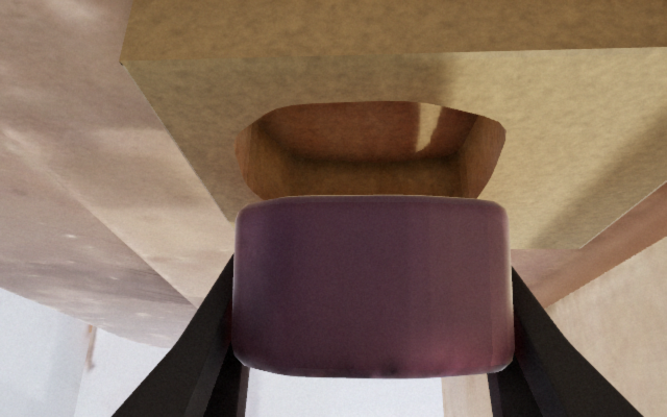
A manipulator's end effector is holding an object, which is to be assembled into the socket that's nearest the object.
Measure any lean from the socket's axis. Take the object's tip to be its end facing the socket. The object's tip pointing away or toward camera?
toward
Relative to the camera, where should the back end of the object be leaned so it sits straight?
Toward the camera
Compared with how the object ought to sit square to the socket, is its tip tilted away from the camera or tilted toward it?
Toward it
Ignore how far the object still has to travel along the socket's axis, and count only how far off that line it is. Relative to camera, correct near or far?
Near
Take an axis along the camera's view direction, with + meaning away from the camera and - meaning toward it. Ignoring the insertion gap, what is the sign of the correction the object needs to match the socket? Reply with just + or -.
-
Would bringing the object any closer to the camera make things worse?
No
